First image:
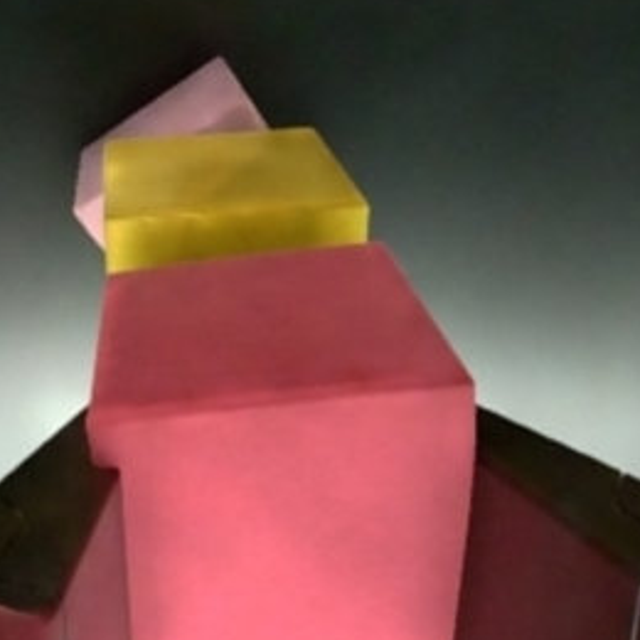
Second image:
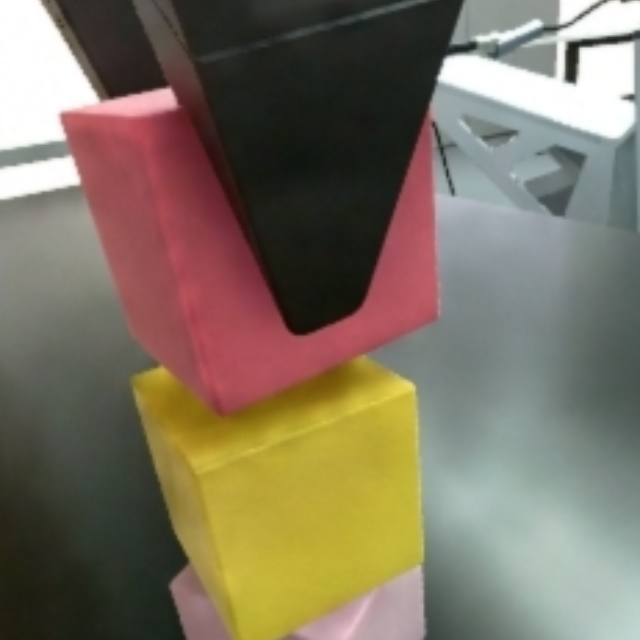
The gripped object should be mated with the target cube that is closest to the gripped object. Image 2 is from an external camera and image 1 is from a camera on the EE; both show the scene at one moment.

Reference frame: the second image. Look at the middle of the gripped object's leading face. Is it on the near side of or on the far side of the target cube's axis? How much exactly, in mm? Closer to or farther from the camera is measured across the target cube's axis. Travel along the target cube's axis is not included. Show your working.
The second image: leading end at [275, 331], target cube at [260, 379]
The first image: leading end at [254, 378], target cube at [238, 327]
Let g be the gap along the axis, d the offset away from the second image's camera, and s the offset to the right in the second image
s ≈ 3.6 mm
In the second image it looks 6.8 mm out along the axis: 0.9 g + 0.44 d - 0.01 s = 6.8
In the first image it looks 0.2 mm across the axis (right is positive): 0.84 d - 0.55 s = 0.2
Solving: g = 6.3 mm, d = 2.6 mm
So: 2.6 mm to the far side
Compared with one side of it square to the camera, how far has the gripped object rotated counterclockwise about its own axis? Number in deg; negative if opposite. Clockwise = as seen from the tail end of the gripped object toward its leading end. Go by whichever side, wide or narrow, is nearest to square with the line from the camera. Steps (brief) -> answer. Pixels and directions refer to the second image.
Across its leading end, its midline runs from [168, 375] to [368, 294]
Square to the camera, that would run from [160, 353] to [389, 310]
So it's rolled about 25° counterclockwise
So: 25
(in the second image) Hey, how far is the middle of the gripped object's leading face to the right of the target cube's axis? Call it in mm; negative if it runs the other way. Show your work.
Leading end at [275, 331], target cube at [260, 379]
Gap along the axis ≈ 6.3 mm
Pushed straight on, it lands at [281, 368]
Its miss has a component of 22.8 px right
Scale that way ≈ 6.29 px/mm
Offset = 22.8 / 6.29 = 3.6 mm
So: 3.6
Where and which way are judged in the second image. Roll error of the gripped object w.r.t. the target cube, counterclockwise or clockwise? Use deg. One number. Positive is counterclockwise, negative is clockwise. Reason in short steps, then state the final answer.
Across its leading end, its midline runs from [168, 375] to [368, 294]
Matched to the target cube, that would run from [165, 372] to [372, 296]
So it's rolled about 4° counterclockwise
So: 4
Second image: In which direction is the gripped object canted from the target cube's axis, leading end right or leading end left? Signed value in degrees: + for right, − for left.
1
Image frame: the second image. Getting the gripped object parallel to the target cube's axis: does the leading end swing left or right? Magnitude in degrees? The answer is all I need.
1 deg left
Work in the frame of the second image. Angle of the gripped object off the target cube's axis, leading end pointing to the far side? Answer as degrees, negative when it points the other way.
3
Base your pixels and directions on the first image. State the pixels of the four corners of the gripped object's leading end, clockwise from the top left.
[102, 268], [384, 237], [390, 478], [138, 503]
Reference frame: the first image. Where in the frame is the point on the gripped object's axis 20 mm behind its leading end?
[272, 470]
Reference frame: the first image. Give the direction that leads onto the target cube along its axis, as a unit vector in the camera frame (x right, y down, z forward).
[-0.05, -0.40, 0.92]
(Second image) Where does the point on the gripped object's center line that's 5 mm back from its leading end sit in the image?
[270, 302]
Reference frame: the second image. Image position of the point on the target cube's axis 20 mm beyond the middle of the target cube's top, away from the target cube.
[237, 253]
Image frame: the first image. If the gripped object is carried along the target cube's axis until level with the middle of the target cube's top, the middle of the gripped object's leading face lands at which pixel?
[247, 354]
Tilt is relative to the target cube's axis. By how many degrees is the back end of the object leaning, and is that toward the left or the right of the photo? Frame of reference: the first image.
2°, toward the left.
